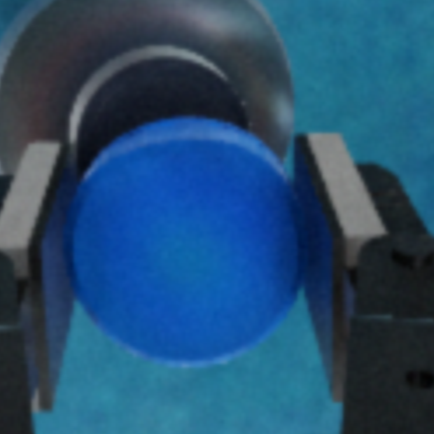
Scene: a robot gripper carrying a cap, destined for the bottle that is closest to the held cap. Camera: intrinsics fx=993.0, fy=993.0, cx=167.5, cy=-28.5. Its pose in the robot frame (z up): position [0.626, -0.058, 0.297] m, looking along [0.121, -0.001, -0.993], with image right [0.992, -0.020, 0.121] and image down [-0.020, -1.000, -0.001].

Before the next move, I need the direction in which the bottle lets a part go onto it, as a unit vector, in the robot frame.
[0.00, 0.00, -1.00]
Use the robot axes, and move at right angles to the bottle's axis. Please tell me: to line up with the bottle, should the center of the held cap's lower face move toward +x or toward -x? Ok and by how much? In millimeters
2 mm -x
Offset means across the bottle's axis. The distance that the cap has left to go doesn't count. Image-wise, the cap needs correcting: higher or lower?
Higher
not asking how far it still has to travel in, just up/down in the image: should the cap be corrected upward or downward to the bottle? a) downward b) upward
b
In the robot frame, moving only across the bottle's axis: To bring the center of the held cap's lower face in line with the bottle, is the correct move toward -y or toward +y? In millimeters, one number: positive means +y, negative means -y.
11
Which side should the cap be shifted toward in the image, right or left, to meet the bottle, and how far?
Left, 3 mm
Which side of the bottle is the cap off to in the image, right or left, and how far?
Right, 3 mm
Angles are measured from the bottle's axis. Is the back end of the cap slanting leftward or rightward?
It slants leftward.
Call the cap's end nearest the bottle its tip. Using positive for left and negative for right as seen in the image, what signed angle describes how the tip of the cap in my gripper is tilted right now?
-7°
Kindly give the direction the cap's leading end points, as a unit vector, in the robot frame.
[0.12, 0.02, -0.99]
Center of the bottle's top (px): (166, 147)
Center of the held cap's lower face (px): (186, 222)
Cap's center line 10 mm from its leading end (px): (187, 242)
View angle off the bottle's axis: 12°
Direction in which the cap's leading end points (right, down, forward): [0.00, -0.02, 1.00]
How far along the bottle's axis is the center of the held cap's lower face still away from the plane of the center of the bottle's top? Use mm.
Unclear when looking along the axis: roughly 0 to 6 mm. A side view would settle it.
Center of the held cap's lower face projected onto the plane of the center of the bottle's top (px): (184, 219)
